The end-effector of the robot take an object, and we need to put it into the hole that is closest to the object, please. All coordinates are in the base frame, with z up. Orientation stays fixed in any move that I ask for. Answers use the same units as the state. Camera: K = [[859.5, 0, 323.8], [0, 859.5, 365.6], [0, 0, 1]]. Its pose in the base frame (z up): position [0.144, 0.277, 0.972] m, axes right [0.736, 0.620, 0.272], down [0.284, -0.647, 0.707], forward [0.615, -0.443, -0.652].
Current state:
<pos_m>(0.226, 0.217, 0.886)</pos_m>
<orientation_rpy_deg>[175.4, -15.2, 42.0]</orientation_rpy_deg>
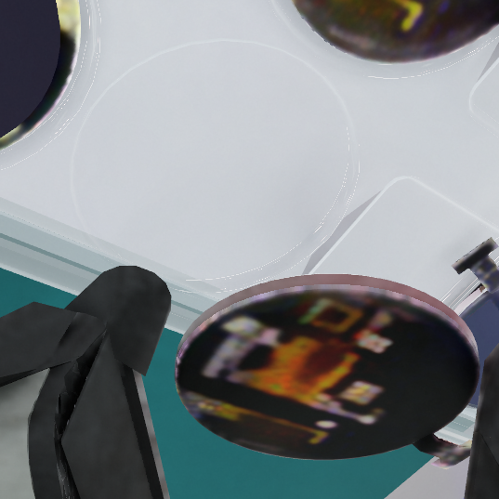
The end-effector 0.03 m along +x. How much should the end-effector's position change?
(0.030, 0.000, 0.000)

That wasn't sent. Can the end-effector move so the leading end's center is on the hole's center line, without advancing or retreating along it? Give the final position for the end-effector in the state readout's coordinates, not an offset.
(0.213, 0.220, 0.886)
